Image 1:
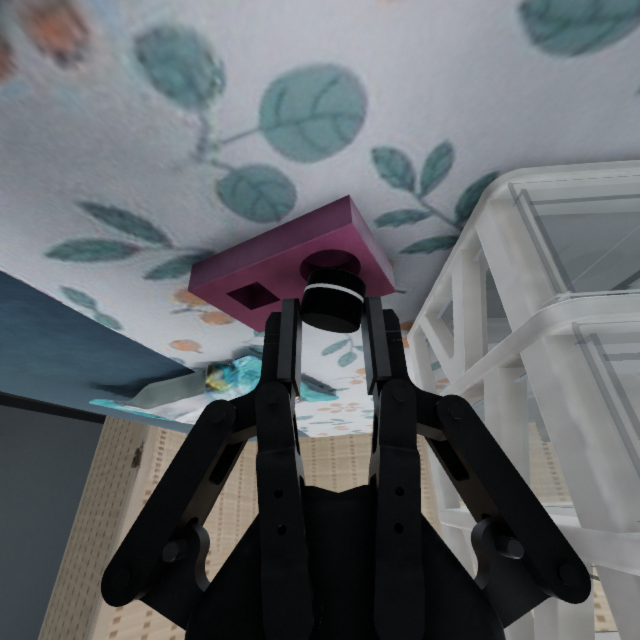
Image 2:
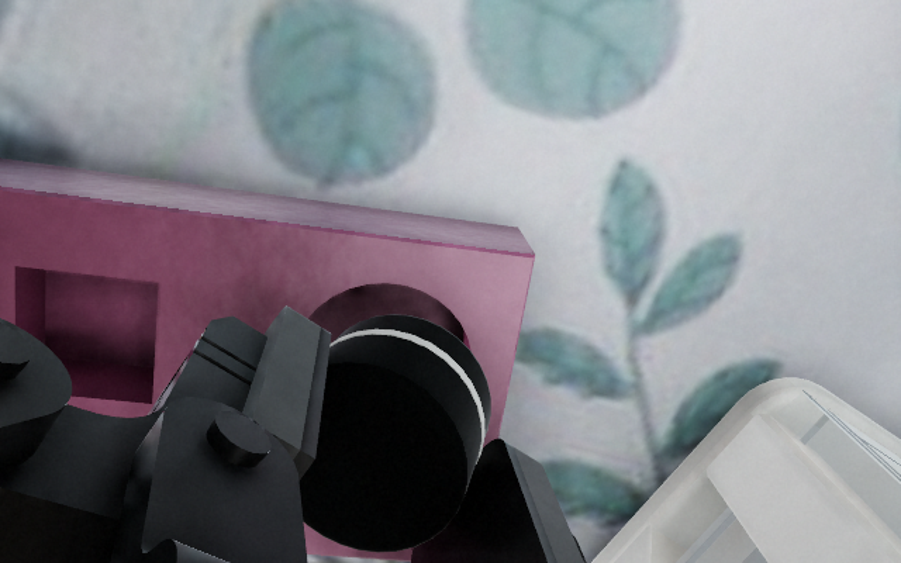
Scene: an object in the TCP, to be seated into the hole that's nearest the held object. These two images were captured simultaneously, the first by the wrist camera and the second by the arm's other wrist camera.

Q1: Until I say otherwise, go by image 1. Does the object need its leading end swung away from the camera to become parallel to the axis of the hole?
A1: Yes

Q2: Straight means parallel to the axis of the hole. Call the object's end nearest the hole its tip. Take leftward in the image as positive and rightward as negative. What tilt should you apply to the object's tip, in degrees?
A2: 15.8°

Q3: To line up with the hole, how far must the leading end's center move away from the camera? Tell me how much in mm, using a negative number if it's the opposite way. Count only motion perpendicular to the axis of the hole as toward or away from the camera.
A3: 1

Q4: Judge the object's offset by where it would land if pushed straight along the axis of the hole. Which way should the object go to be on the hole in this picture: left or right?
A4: left

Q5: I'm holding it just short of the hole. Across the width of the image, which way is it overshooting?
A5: To the right.

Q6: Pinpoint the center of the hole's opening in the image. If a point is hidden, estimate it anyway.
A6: (330, 269)

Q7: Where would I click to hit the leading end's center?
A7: (338, 280)

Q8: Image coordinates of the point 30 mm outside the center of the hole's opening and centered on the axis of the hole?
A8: (333, 326)

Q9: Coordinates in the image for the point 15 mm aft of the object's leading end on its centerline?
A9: (331, 311)

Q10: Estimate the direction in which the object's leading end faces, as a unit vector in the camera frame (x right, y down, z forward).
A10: [0.22, -0.93, 0.28]

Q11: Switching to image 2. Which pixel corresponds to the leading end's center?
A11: (406, 393)

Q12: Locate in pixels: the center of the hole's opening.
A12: (382, 368)

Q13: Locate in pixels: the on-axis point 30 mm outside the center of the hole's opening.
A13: (386, 470)

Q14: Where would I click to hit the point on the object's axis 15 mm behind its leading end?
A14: (375, 442)

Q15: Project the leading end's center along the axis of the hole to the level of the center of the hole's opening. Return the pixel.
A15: (404, 372)

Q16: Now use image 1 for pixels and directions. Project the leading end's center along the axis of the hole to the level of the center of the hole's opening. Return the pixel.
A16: (337, 267)
